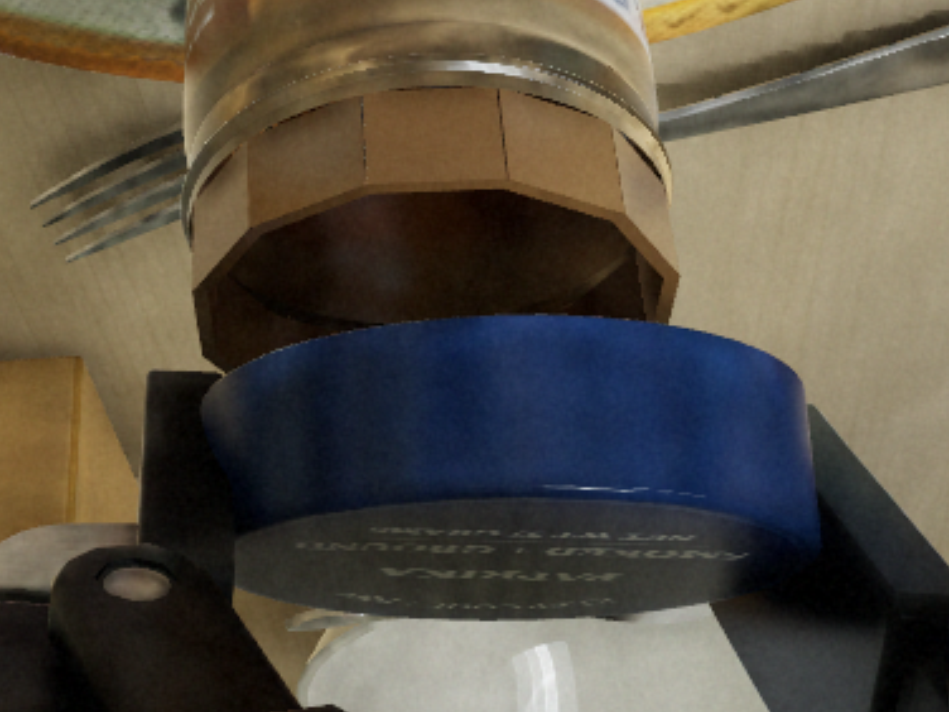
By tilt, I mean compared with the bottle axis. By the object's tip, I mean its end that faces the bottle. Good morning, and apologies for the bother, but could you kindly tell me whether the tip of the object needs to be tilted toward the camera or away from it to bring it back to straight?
Away
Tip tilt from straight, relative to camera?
11° toward the camera.
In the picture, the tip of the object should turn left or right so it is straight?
left
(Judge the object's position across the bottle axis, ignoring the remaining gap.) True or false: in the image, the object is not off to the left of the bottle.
True
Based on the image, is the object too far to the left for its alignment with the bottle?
No
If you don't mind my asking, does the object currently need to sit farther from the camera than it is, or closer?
farther
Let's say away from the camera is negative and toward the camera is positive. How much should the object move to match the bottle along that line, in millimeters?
-3.8 mm
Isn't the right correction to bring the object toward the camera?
No
